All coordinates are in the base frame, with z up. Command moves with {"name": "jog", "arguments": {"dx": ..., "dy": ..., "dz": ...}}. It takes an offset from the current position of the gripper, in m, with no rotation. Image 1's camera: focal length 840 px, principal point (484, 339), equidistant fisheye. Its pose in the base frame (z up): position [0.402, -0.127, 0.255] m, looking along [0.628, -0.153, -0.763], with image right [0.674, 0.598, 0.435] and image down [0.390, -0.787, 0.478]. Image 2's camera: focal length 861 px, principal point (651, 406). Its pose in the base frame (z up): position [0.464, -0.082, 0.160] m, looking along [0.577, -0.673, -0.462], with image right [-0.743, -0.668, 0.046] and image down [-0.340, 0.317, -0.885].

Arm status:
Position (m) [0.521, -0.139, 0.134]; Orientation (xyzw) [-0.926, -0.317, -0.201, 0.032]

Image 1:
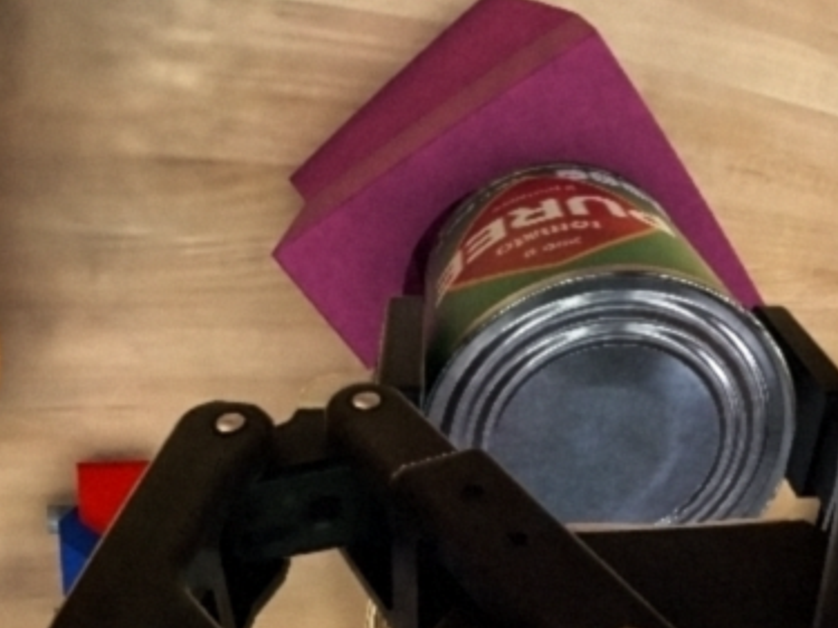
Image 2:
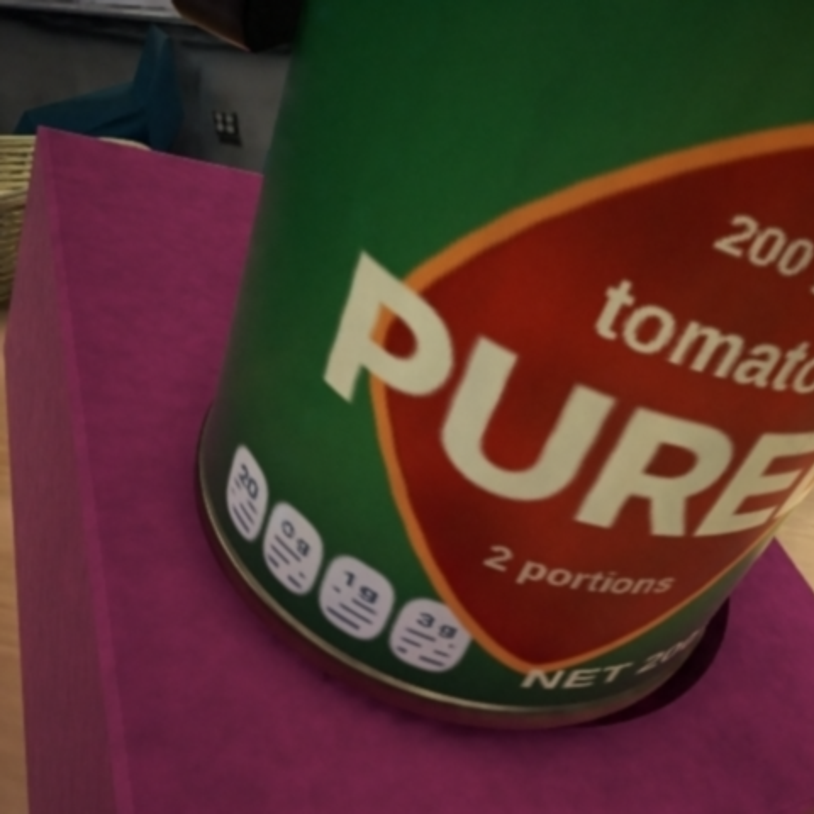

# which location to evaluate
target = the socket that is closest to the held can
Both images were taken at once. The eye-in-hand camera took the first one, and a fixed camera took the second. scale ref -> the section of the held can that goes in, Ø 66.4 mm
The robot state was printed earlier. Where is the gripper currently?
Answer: [0.521, -0.139, 0.134]

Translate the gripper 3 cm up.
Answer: {"name": "jog", "arguments": {"dx": 0.000, "dy": 0.000, "dz": 0.030}}

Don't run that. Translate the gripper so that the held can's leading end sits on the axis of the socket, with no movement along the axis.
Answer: {"name": "jog", "arguments": {"dx": 0.001, "dy": -0.007, "dz": -0.002}}
